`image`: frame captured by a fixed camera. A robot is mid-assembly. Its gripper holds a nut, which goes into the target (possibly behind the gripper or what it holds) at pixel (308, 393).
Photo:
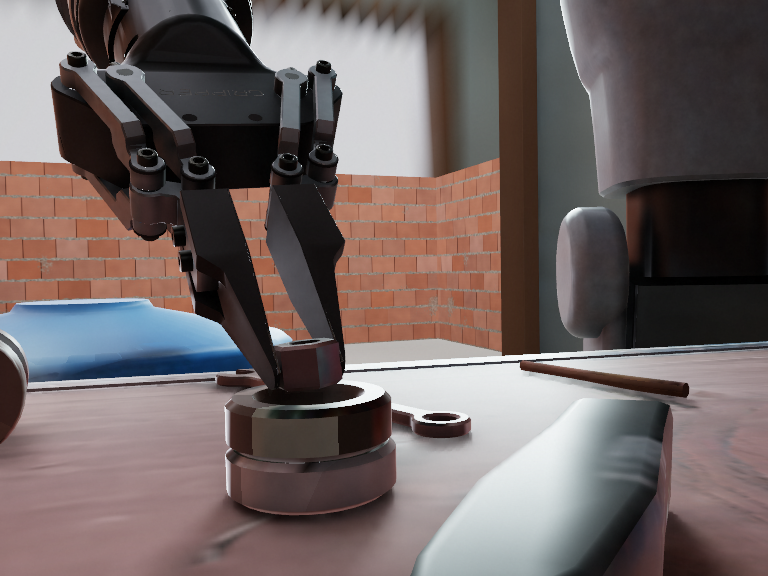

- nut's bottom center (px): [309, 385]
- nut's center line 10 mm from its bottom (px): [304, 342]
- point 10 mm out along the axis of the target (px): [307, 350]
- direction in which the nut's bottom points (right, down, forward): [0.11, 0.99, 0.03]
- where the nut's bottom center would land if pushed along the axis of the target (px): [309, 393]
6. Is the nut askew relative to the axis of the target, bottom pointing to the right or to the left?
right
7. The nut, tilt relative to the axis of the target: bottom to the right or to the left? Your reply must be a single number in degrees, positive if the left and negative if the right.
-5.1
